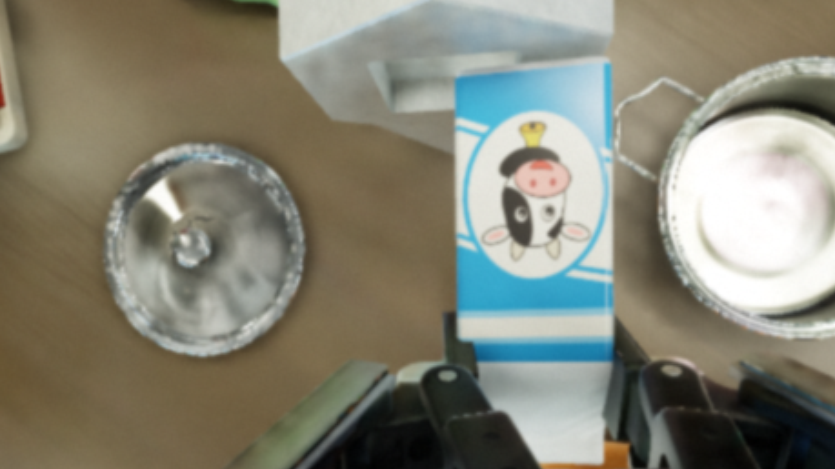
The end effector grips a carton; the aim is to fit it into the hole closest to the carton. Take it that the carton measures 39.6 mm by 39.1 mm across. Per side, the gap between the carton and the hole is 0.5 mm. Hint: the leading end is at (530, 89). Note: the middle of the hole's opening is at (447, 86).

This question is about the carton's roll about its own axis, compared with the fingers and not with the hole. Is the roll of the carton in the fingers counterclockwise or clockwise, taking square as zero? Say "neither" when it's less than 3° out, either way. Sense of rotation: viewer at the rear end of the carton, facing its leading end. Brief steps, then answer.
Across its leading end, its midline runs from (462, 94) to (601, 82)
Square in the fingers, that would run from (462, 90) to (598, 87)
So it's rolled about 10° counterclockwise
Answer: counterclockwise

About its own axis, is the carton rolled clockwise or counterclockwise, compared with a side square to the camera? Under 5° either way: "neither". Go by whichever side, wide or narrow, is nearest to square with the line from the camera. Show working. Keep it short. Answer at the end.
Across its leading end, its midline runs from (462, 94) to (601, 82)
Square to the camera, that would run from (462, 95) to (601, 82)
So it's rolled about 0°
Answer: neither

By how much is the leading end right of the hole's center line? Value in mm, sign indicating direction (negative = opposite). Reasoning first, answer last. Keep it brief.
Leading end at (530, 89), hole at (447, 86)
Gap along the axis ≈ 2.8 mm
Pushed straight in, it lands at (530, 79)
Its miss has a component of 83.0 px right
Scale that way ≈ 3.5 px/mm
Offset = 83.0 / 3.5 = 23.7 mm
Answer: +23.7

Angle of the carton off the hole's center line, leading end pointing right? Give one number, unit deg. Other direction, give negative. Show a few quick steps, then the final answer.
Leading end at (530, 89)
50 mm back along its center line: (532, 264)
If it were straight, that would be at (532, 264)
The difference has a component of 0.8 px left
At about 3.57 px/mm, that's 0.8 / 3.57 = 0.2 mm
Its rear end leans asin(0.2 / 50) = 0° that way
Answer: 0

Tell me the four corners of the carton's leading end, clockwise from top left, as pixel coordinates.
(454, 67), (611, 51), (594, 107), (469, 117)

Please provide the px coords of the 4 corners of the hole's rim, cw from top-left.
(364, 61), (522, 50), (515, 105), (391, 113)

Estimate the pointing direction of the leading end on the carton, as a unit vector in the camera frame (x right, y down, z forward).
[-0.01, -1.00, 0.00]

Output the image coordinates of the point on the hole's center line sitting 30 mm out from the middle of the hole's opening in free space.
(449, 189)
